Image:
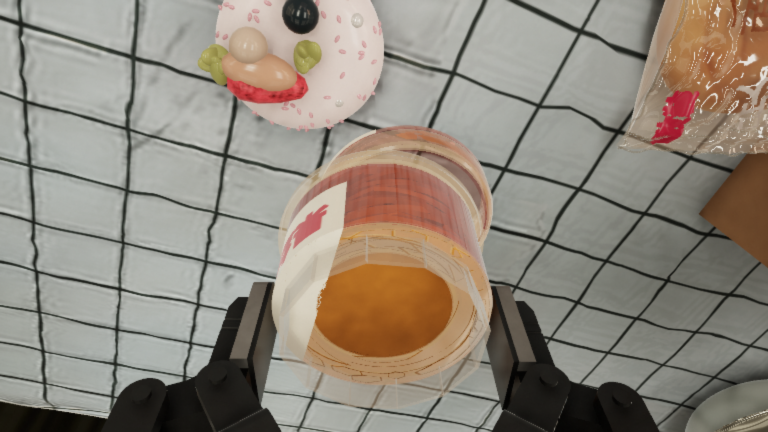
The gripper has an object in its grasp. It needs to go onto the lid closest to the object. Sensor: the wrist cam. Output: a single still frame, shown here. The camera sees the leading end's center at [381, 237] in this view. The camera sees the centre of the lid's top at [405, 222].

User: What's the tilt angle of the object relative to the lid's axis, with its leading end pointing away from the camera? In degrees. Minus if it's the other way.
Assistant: 3

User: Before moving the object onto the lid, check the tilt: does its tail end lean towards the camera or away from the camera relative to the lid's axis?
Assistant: Towards

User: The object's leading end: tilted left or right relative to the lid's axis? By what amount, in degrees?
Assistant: 0°

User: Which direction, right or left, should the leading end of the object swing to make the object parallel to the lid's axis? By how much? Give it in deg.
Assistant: 0°

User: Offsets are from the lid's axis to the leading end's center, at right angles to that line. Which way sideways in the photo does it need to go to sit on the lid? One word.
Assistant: right

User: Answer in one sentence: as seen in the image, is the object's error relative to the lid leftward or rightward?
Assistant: Its error is leftward.

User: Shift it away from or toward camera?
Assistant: Toward

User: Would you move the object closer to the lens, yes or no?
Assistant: Yes
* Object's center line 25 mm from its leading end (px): [382, 276]
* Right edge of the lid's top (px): [493, 216]
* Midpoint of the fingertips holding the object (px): [381, 298]
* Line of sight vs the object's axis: 35°
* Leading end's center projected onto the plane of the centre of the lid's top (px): [381, 231]
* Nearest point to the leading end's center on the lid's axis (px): [406, 228]
